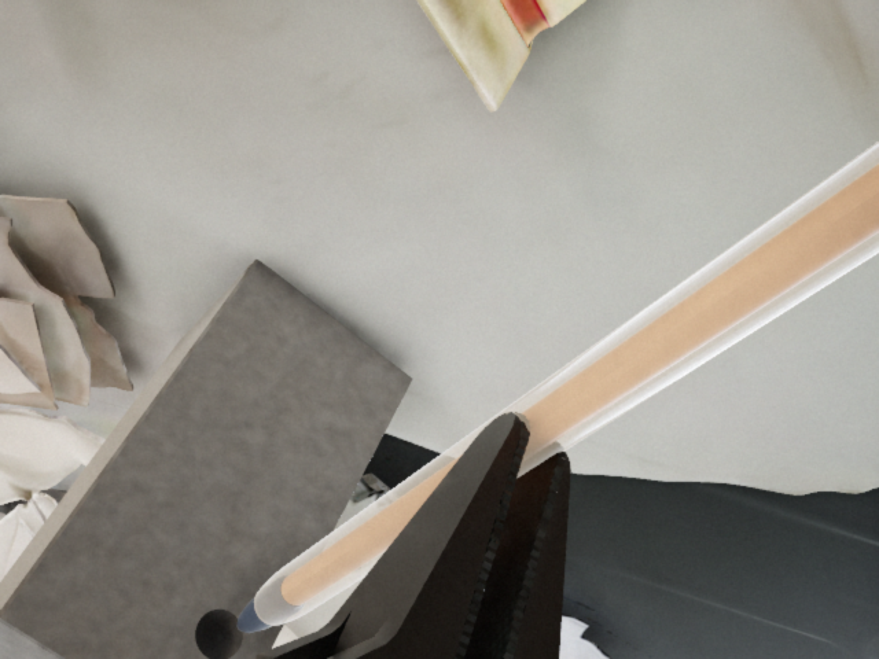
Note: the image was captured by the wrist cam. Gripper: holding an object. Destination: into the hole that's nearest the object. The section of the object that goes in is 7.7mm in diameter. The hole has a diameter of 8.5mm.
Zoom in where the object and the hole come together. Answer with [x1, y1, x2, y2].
[180, 459, 380, 659]
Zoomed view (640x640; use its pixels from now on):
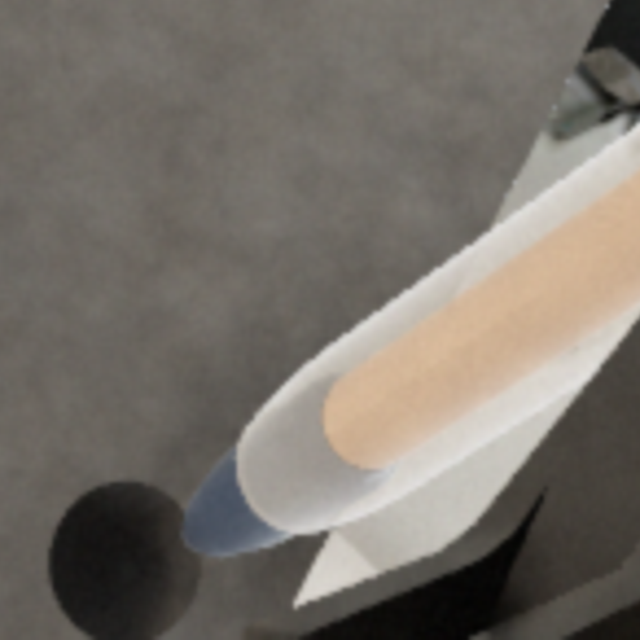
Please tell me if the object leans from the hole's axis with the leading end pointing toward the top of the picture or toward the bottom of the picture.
down
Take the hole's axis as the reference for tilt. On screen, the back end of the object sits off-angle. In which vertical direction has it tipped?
Up
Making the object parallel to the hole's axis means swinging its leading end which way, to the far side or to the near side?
far side
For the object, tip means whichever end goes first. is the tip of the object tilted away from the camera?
no
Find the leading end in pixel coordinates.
(195, 536)
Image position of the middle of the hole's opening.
(125, 562)
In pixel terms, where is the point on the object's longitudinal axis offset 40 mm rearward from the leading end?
(600, 264)
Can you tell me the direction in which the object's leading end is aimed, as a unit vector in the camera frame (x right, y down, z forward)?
[-0.57, 0.49, 0.66]
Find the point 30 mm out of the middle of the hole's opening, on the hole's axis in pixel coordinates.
(365, 466)
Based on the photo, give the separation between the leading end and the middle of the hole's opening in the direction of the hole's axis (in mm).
10 mm
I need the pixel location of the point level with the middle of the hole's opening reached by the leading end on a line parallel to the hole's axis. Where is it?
(121, 566)
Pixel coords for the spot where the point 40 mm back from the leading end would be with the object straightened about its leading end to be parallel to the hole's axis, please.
(566, 386)
